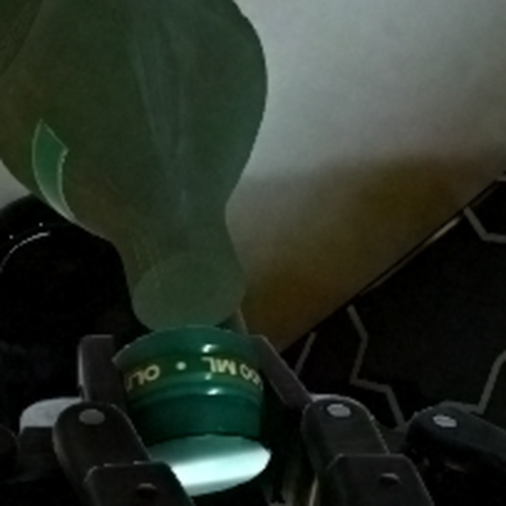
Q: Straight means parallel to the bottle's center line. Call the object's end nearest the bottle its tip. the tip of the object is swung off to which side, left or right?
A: right

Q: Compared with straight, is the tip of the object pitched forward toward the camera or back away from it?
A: The tip is pitched forward toward the camera.

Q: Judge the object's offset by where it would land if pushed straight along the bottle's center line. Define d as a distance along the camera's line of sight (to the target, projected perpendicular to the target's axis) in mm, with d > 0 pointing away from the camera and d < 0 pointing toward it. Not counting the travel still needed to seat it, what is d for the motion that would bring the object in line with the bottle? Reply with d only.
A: -3.6

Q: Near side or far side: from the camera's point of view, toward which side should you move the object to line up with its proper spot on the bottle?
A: Near side

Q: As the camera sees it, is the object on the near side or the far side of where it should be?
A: the far side

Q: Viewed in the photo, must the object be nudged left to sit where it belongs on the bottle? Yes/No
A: No
